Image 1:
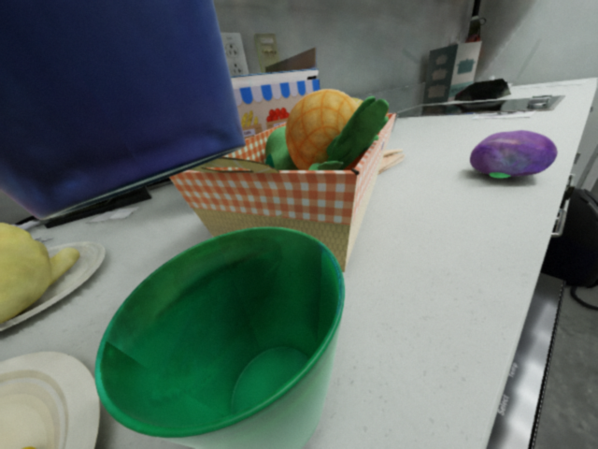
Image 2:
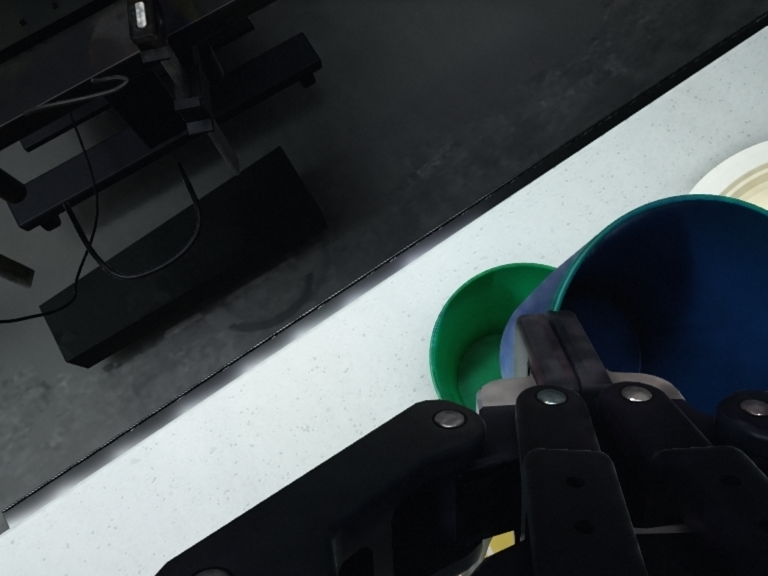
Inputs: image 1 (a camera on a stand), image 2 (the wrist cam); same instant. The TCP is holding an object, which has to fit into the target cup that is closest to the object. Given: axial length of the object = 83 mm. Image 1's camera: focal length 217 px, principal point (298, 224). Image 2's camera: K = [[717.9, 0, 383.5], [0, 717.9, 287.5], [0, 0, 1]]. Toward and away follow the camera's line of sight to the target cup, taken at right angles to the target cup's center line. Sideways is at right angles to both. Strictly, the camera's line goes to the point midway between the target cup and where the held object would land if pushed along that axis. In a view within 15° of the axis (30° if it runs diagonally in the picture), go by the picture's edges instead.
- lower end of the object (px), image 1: (161, 177)
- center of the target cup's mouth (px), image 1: (230, 285)
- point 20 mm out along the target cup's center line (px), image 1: (211, 239)
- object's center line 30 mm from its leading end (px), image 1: (90, 55)
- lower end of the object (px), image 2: (571, 357)
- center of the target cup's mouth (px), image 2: (527, 357)
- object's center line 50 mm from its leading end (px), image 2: (641, 360)
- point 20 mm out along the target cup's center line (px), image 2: (536, 349)
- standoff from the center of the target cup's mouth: 39.3 mm
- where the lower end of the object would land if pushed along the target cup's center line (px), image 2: (550, 372)
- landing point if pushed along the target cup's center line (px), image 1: (210, 278)

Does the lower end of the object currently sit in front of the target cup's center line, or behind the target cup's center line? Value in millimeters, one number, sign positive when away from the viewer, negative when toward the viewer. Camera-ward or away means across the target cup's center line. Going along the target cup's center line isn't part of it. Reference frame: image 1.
9.1

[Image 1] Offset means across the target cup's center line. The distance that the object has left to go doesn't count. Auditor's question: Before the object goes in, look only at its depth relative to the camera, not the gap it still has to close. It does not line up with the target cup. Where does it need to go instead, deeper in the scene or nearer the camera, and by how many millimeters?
Nearer the camera, 9.1 mm

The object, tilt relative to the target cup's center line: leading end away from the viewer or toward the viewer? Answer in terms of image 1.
toward

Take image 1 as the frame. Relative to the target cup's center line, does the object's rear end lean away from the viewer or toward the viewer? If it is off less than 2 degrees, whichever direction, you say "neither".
away

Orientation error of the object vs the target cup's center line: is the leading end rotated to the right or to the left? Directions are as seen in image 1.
right

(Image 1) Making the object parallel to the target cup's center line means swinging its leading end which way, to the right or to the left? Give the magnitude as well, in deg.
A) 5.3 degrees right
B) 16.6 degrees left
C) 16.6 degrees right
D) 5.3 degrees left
D

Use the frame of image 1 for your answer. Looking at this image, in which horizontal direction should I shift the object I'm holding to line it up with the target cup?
To the right.

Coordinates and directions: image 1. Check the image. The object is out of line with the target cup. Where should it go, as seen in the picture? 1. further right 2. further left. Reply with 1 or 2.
1

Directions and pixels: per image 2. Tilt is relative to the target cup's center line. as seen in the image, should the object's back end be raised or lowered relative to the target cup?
it should be raised.

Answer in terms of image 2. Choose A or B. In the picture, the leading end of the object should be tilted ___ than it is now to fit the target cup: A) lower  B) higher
A

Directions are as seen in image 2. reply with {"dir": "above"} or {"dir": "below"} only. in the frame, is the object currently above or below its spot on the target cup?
{"dir": "below"}
